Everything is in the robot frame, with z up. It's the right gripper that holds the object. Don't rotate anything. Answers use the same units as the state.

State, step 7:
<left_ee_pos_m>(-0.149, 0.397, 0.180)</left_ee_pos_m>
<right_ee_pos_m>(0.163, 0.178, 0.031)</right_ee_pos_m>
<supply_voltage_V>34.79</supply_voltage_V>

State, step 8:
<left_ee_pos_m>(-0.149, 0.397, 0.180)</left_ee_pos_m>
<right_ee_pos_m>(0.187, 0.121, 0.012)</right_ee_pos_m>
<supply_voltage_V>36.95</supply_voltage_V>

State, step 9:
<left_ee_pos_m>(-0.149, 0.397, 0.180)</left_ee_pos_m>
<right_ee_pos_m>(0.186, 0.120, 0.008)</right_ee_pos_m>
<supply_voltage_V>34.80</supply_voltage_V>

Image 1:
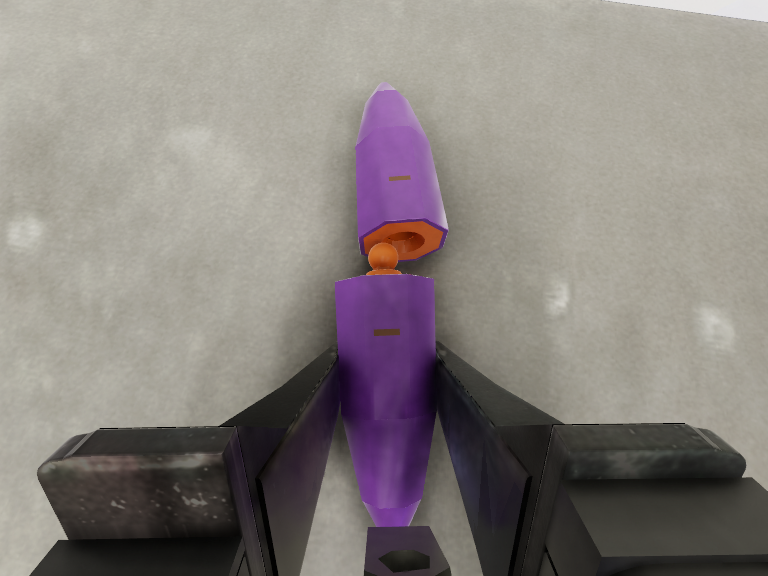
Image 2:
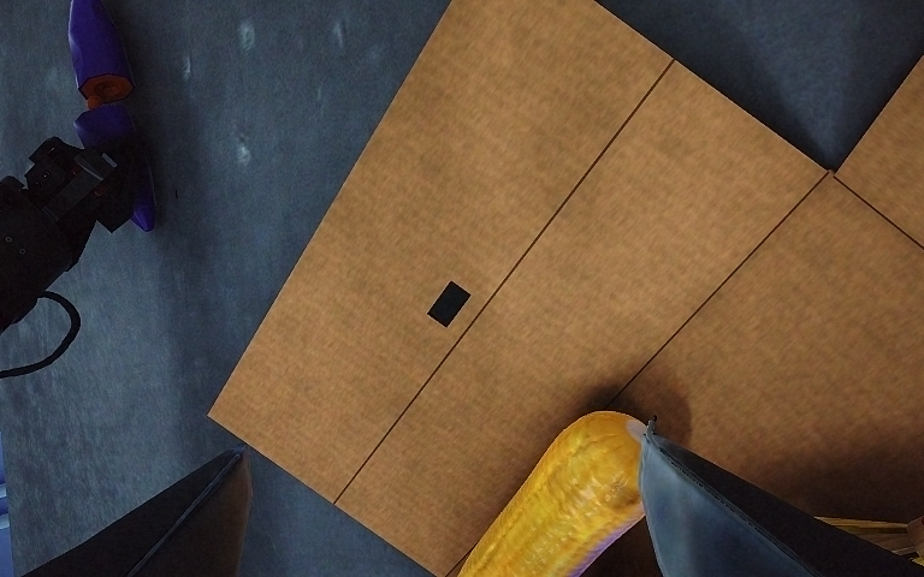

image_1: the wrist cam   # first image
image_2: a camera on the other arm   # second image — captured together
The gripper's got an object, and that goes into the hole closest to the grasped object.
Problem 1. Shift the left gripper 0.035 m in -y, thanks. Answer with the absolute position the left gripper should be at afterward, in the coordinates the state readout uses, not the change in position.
(-0.149, 0.362, 0.180)
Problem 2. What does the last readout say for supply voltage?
34.80 V
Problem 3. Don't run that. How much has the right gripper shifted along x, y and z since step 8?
(-0.001, -0.001, -0.004)
